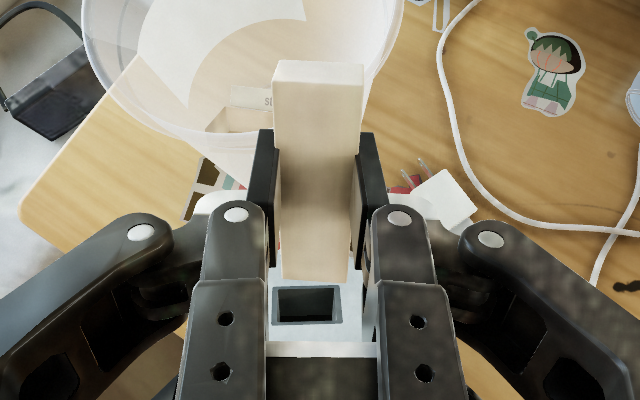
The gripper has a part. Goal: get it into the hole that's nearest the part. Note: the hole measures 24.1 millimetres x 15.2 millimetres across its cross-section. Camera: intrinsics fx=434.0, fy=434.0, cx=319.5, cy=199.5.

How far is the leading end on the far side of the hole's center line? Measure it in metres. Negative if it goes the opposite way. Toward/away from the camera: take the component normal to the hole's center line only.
0.0006
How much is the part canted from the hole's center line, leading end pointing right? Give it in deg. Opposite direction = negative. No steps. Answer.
0
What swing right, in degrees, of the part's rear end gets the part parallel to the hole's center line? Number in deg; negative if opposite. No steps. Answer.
0
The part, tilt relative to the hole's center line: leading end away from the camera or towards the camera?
towards
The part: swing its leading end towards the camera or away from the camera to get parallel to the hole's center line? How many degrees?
7° away
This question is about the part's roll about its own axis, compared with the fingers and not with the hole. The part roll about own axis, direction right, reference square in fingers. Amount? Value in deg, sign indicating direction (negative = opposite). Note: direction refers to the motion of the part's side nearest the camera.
-5
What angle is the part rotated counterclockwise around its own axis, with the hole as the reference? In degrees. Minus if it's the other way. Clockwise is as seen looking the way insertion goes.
-7
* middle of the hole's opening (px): (306,304)
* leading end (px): (315,267)
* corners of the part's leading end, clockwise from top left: (286,250), (347,255), (346,284), (281,279)
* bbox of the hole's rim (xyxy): [276, 287, 337, 322]
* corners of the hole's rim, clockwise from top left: (277,289), (334,287), (337,320), (276,322)
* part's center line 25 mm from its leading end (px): (316,216)
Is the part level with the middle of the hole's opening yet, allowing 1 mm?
no
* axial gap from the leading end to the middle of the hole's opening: 0.0260 m
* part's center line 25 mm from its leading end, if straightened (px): (317,222)
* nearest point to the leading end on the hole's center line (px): (306,268)
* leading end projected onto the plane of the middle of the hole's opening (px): (314,303)
